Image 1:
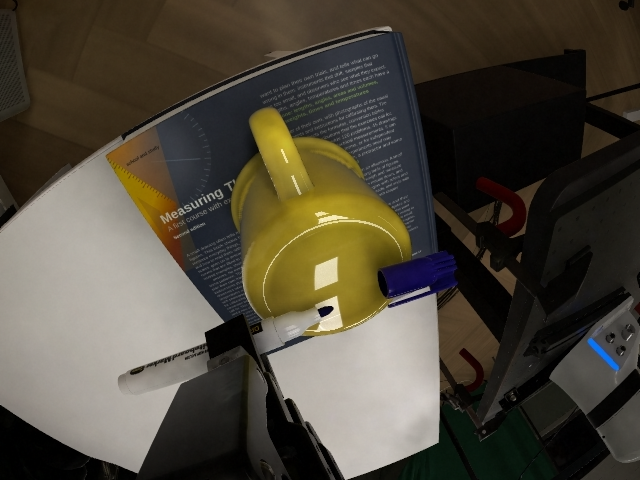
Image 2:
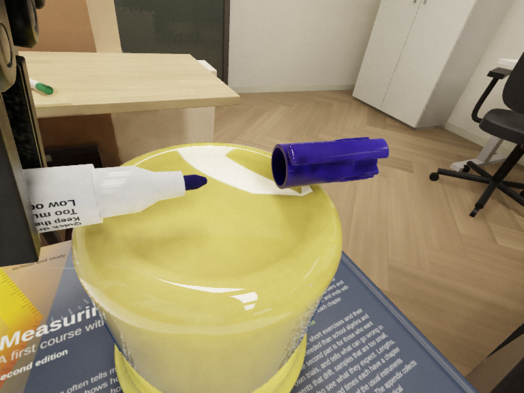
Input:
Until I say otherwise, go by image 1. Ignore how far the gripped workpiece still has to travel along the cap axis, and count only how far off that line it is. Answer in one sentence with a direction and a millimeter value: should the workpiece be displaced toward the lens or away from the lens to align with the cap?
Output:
It should be displaced 3.2 mm toward the lens.
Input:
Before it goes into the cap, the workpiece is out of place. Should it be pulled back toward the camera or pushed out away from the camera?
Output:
Pulled back
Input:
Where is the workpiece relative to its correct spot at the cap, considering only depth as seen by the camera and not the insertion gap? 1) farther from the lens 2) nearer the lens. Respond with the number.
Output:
1
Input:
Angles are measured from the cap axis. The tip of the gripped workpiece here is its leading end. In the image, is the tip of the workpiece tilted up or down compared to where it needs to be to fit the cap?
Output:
up
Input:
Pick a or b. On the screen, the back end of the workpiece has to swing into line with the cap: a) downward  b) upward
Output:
b
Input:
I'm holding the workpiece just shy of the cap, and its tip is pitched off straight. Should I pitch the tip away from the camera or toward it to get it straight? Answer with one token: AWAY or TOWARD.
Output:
AWAY
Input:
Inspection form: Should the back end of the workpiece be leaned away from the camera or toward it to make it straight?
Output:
The back end should be leaned 3° toward the camera.
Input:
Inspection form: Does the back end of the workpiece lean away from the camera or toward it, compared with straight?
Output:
The back end leans 3° away from the camera.
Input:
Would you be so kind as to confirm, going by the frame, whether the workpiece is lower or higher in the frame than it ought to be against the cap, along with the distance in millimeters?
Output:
Lower, 4.9 mm
